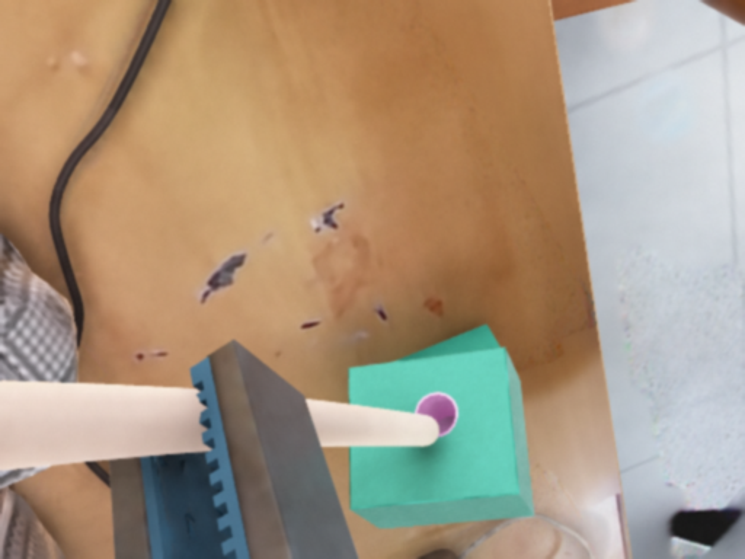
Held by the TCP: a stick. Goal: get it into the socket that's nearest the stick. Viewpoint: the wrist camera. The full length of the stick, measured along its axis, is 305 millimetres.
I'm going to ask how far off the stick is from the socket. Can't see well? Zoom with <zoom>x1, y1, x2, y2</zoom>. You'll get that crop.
<zoom>370, 360, 520, 510</zoom>
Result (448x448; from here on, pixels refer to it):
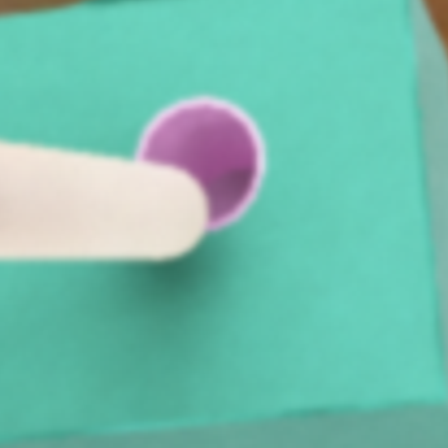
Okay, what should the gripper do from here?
Tilt the stick's tail end 17° up in the image, pivoting on its leading end. Shift the stick 2 mm right and 9 mm up in the image. Then guide it straight in.
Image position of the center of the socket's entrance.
[198, 164]
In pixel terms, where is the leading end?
[163, 211]
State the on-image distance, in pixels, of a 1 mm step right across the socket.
8.0
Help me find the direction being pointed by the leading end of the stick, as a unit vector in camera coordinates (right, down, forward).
[0.30, 0.15, 0.94]
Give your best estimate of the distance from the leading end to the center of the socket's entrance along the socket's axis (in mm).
11
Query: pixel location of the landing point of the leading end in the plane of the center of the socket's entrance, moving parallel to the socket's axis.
[185, 237]
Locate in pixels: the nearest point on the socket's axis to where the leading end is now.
[177, 137]
